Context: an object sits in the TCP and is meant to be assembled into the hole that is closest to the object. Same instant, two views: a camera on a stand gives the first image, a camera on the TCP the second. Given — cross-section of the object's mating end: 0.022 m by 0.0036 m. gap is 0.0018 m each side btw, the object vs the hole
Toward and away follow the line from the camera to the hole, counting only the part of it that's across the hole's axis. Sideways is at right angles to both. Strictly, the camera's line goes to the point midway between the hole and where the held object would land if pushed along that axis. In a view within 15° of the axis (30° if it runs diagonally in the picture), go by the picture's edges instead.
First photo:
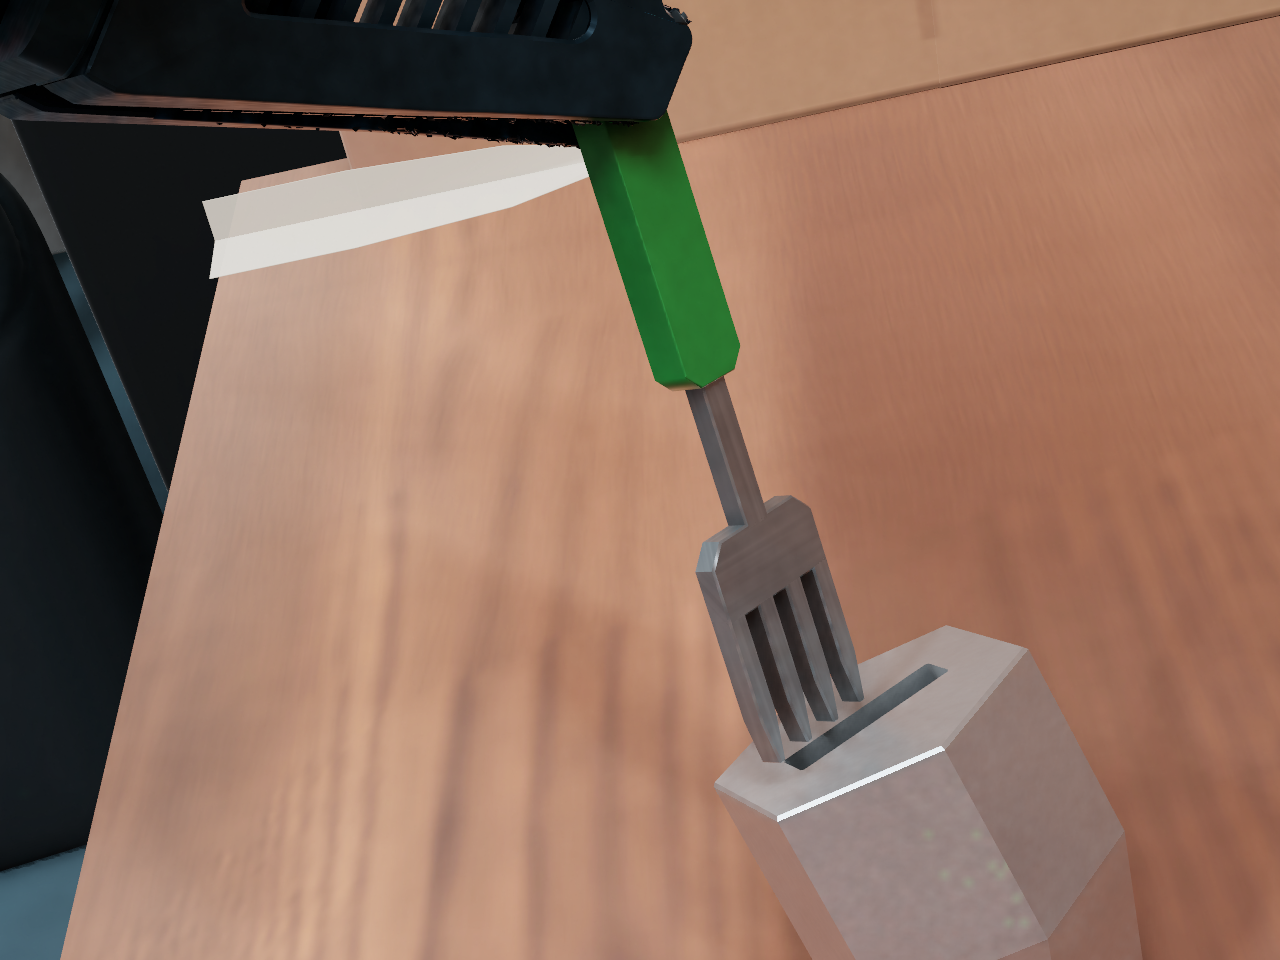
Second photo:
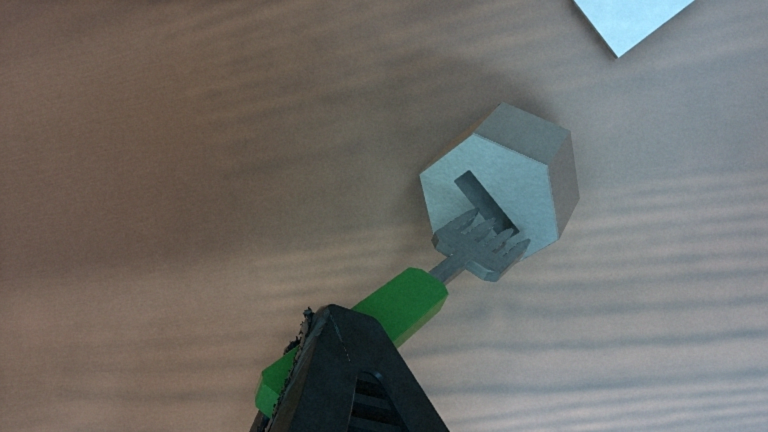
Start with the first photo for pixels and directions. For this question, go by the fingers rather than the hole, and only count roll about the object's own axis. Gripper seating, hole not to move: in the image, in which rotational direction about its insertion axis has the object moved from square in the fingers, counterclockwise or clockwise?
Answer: Counterclockwise
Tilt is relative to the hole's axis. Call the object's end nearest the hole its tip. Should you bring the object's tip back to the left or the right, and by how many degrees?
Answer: The right, 11°
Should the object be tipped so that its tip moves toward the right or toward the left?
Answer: Its tip should move toward the right.
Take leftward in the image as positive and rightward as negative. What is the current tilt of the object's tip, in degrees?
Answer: 11°
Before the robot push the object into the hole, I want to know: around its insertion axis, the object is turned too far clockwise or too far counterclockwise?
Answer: Too far counterclockwise
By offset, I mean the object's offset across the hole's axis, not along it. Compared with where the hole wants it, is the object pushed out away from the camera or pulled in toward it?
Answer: Pulled in
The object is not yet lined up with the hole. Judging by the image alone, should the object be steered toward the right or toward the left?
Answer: Toward the right
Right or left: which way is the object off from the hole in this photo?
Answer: It's off to the left.
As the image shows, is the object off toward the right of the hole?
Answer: No
